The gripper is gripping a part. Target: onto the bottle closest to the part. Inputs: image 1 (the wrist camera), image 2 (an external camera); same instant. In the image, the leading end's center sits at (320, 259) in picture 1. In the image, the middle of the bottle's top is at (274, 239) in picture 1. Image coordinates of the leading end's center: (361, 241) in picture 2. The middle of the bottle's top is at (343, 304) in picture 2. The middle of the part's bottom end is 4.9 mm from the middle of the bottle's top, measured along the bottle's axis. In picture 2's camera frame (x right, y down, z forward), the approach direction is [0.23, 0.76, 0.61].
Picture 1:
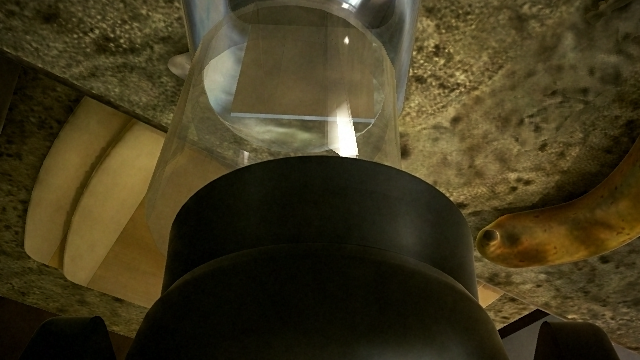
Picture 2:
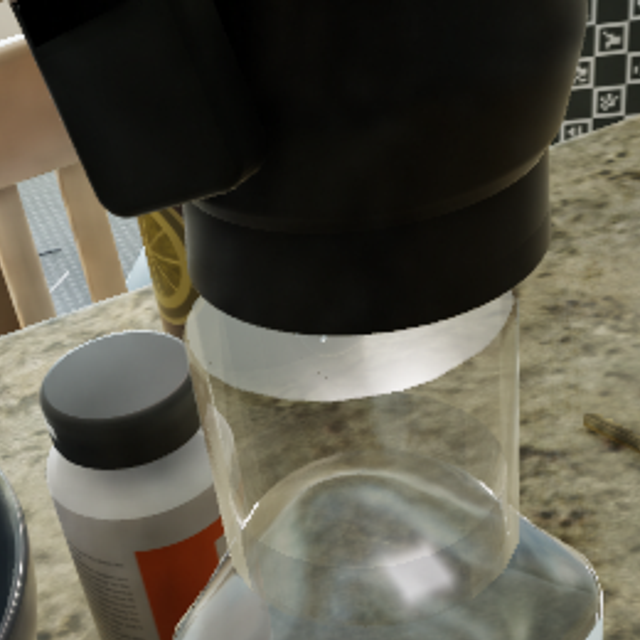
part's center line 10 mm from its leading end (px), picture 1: (319, 315)
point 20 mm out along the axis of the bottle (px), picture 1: (260, 349)
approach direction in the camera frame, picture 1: [0.05, -0.72, 0.69]
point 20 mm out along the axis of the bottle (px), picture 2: (327, 166)
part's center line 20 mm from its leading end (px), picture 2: (353, 97)
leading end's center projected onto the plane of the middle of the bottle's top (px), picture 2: (365, 272)
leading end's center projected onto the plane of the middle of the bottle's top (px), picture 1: (322, 235)
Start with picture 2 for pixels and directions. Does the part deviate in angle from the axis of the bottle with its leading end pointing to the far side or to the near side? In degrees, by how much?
1° to the near side
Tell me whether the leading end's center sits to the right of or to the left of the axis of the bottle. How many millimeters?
3.3 mm right
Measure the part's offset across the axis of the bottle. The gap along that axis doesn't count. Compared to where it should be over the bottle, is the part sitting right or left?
right
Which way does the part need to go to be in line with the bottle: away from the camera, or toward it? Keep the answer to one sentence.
It needs to go toward the camera.
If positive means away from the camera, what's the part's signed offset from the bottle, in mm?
+7.5 mm
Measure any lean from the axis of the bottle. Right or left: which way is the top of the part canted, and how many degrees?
Right, 2 degrees
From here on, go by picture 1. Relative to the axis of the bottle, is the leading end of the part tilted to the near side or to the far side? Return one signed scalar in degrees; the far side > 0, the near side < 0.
-1
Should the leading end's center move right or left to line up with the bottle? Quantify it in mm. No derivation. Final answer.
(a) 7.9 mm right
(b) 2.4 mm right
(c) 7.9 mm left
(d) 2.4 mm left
c
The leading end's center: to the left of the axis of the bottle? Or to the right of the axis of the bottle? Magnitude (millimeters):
7.9 mm right
